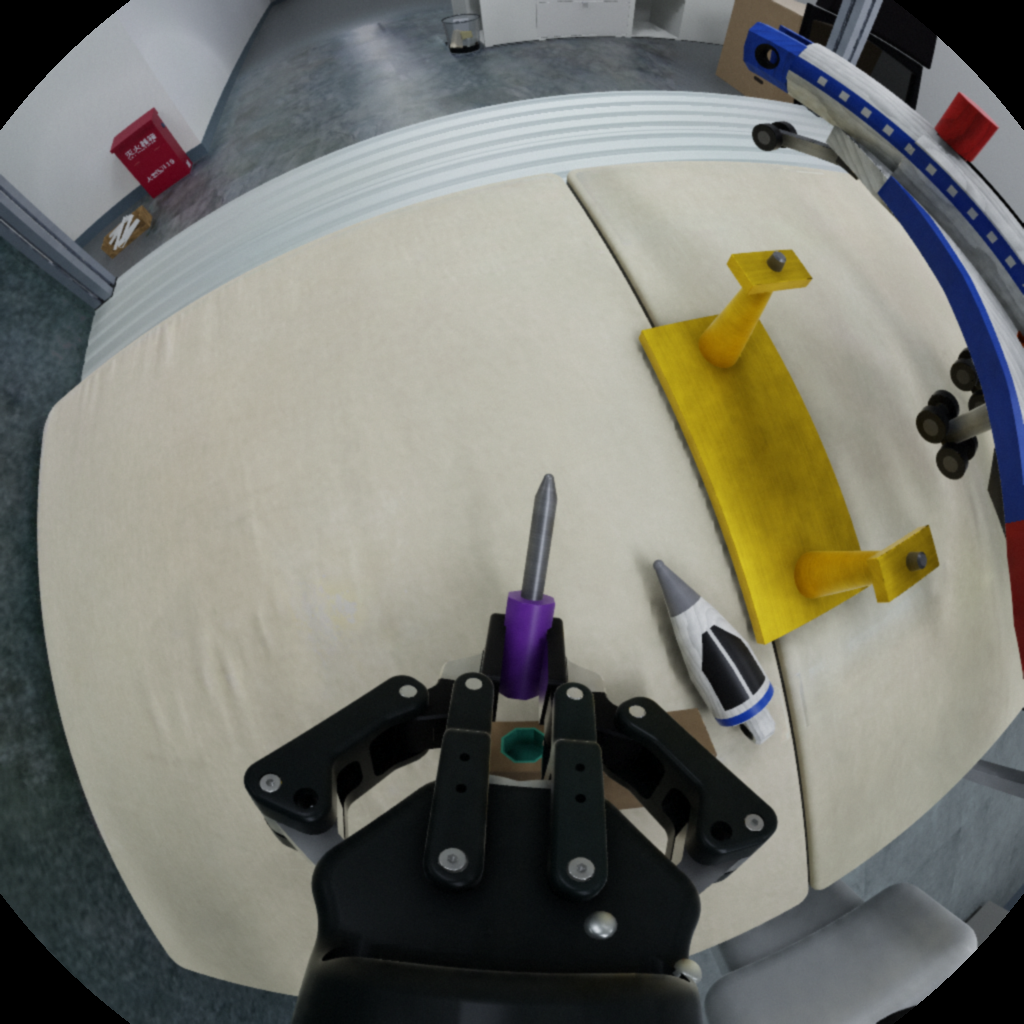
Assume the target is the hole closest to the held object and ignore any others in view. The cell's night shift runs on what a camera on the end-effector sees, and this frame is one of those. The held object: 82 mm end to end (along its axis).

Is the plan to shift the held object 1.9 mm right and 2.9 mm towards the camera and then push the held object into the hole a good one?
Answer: Not yet. Tilt the held object's back end 11° left and 14° towards the camera, pivoting on its leading end. Then make that move, and push it straight in.

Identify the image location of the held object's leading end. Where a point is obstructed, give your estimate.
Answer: (517, 689)

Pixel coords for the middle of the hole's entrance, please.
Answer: (525, 744)

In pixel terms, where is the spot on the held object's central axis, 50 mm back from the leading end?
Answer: (536, 564)

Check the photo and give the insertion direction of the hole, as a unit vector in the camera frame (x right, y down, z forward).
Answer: [0.05, 0.94, 0.33]

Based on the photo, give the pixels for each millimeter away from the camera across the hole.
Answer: 1.7

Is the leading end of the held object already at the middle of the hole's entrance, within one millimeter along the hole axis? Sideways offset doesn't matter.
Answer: No

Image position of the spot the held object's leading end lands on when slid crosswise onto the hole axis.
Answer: (522, 693)

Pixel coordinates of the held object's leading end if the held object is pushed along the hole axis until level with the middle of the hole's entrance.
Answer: (520, 739)
